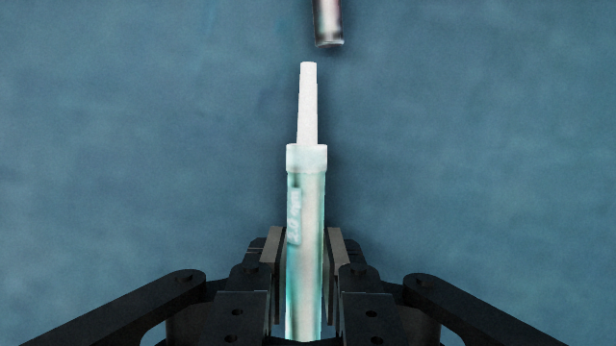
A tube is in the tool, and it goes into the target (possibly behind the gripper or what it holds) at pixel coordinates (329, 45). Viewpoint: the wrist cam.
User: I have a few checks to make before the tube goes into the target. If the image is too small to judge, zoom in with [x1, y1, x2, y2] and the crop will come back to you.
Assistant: [230, 20, 340, 130]
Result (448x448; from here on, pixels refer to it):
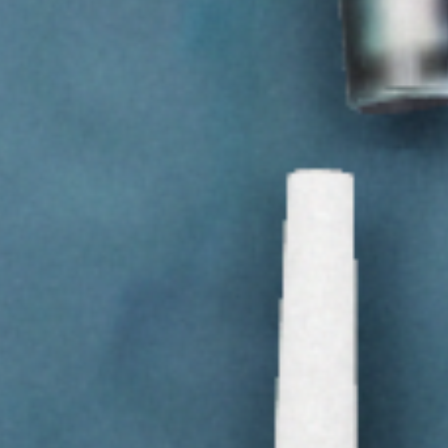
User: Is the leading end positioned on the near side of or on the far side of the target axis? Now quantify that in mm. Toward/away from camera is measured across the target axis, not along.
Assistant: Hard to tell from this view: probably between 13.0 mm to the near side and 1.0 mm to the near side. I'd look again from closer, or from another side.
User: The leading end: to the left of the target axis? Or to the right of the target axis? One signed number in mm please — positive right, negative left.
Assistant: -8.4
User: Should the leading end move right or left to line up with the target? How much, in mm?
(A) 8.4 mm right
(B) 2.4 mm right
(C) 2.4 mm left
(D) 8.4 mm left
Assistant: A
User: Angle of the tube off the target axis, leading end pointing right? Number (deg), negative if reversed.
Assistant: 6
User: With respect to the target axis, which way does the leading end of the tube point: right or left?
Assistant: Right
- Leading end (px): (321, 175)
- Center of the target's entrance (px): (406, 105)
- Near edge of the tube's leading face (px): (319, 170)
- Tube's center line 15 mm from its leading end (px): (317, 340)
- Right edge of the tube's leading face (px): (354, 176)
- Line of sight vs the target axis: 83°
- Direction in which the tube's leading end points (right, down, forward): [0.02, -0.99, -0.14]
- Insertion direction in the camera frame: [-0.09, -0.98, -0.20]
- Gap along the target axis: 5.8 mm
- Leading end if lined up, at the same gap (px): (411, 169)
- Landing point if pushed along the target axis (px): (315, 110)
